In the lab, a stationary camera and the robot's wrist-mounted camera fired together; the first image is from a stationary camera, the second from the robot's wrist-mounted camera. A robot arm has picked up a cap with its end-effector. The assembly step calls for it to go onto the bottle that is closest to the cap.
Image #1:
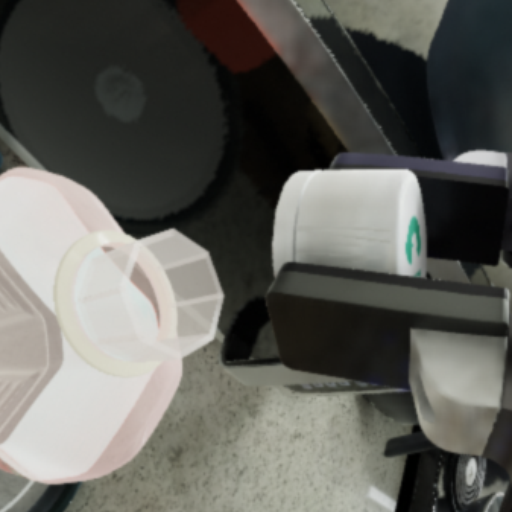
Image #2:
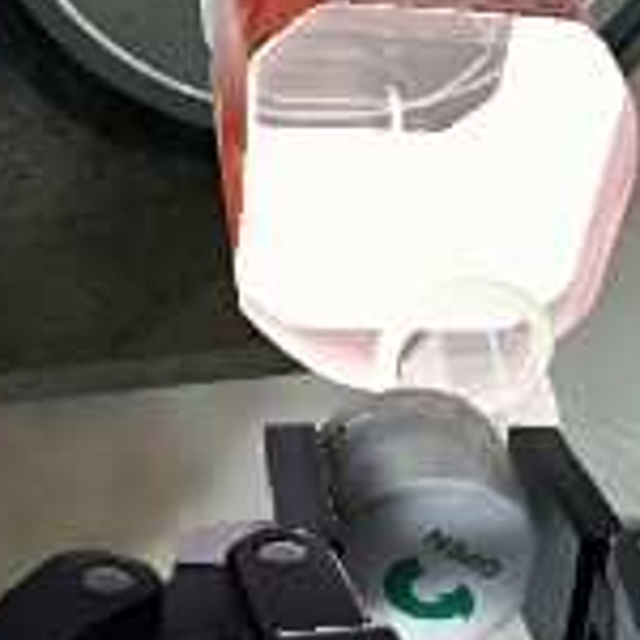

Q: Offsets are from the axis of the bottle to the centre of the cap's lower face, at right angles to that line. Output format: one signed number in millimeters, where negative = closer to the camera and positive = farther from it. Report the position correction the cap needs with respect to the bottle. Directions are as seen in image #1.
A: -21.0
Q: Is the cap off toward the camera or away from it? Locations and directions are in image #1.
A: away
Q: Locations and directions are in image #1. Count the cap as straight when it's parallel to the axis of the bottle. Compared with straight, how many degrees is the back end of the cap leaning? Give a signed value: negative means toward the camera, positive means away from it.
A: +11°
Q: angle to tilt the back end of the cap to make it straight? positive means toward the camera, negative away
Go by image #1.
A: +11°
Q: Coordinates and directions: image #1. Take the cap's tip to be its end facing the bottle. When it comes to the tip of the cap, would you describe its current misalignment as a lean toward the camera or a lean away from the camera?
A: Toward
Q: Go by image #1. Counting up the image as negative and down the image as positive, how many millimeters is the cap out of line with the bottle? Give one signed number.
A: -2.0 mm
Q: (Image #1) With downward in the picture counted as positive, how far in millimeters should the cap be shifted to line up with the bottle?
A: +2.0 mm
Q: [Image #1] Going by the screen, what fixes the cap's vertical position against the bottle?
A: Bring it lower
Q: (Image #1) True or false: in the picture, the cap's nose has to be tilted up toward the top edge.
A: False
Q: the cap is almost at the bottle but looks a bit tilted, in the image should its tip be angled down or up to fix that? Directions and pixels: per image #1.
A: its tip should be angled down.
